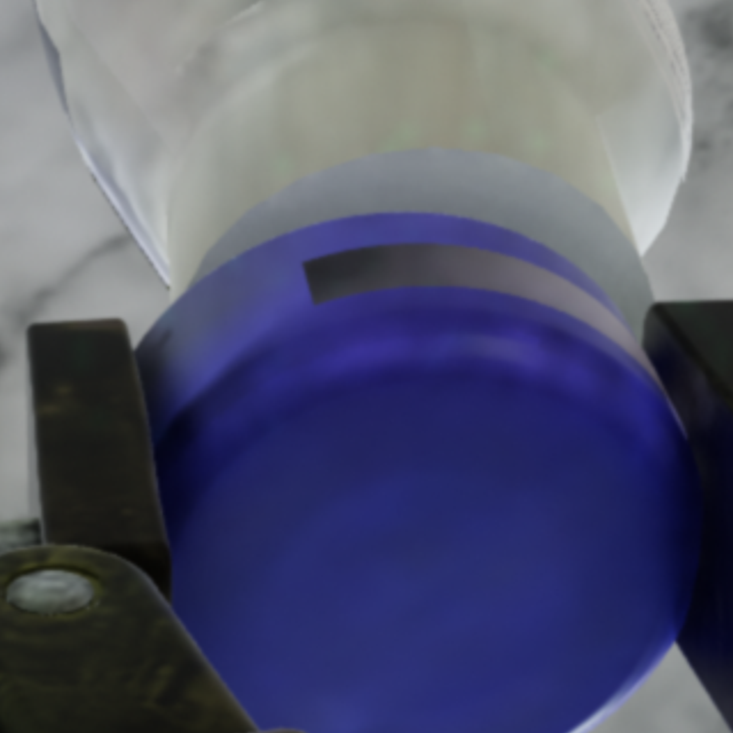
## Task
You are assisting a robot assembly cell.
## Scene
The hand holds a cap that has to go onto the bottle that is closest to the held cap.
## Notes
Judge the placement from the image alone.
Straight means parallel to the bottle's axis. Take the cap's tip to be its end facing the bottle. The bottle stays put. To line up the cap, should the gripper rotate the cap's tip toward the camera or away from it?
Rotate the tip 5.4° toward the camera.

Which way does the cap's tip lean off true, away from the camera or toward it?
Away

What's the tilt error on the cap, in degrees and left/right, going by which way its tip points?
5.0° left

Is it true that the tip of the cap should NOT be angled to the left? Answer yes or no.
yes

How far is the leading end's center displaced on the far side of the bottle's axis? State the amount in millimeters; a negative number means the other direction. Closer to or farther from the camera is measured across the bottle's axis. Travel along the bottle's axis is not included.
0.4

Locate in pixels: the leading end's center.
[373, 445]

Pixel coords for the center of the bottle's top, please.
[413, 347]

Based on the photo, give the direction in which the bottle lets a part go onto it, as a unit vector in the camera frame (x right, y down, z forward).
[0.04, -0.57, 0.82]

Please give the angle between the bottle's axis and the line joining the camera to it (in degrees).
37.6°

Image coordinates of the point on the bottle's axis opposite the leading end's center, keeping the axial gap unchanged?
[428, 433]

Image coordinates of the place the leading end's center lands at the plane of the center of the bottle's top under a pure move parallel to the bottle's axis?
[361, 359]

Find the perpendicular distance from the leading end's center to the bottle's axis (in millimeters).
4.0 mm

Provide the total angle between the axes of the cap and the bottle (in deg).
7.3°
